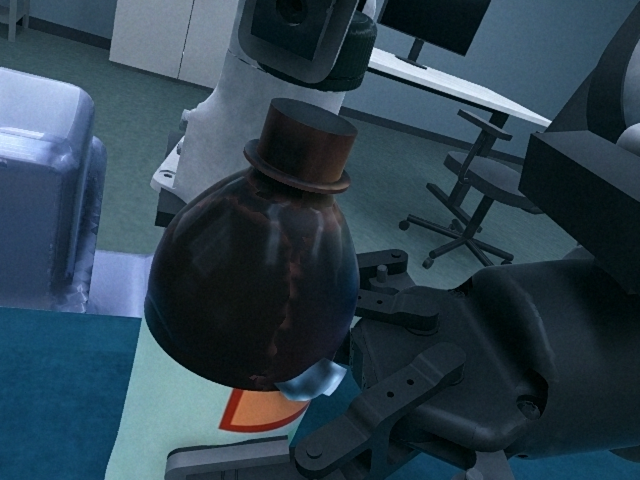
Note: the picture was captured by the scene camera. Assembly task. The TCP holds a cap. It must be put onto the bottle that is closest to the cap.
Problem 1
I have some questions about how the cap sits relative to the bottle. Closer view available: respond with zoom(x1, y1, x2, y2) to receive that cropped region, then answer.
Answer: zoom(190, 0, 430, 240)
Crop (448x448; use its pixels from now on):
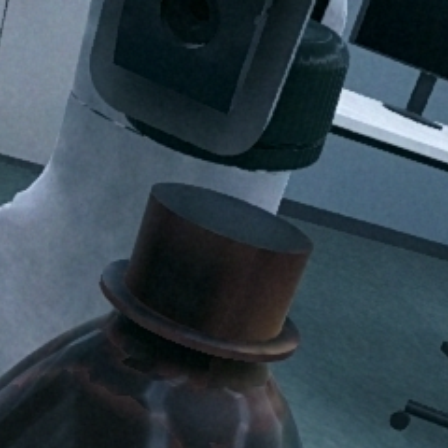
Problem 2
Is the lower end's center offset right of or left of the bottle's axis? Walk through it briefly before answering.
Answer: Lower end at [223, 131], bottle at [233, 216]
Gap along the axis ≈ 10.4 mm
Pushed straight on, it lands at [200, 201]
Its miss has a component of 36.5 px left
Scale that way ≈ 6.83 px/mm
Offset = 36.5 / 6.83 = 5.3 mm
So: Left
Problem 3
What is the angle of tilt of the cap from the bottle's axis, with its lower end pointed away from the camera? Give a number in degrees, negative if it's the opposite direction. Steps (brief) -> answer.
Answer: If it were straight, the cap would be seen about 81° from end-on
It's seen about 73° from end-on
Its rear end leans 81 - 73 = 8° closer to the camera, so its lower end points farther from the camera
So: 8
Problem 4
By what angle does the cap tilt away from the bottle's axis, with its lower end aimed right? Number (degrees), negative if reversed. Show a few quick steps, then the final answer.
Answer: Lower end at [223, 131]
10 mm back along its center line: [238, 59]
If it were straight, that would be at [247, 60]
The difference has a component of 8.4 px left
At about 7.38 px/mm, that's 8.4 / 7.38 = 1.1 mm
Its rear end leans asin(1.1 / 10) = 6° that way, so its lower end points right
So: 6
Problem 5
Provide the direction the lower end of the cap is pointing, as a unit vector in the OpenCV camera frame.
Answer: [-0.22, 0.79, 0.58]
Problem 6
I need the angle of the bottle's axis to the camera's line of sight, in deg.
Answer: 77
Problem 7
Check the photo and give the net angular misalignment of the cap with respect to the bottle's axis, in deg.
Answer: 11
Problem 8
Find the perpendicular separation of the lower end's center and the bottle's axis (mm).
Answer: 5.6
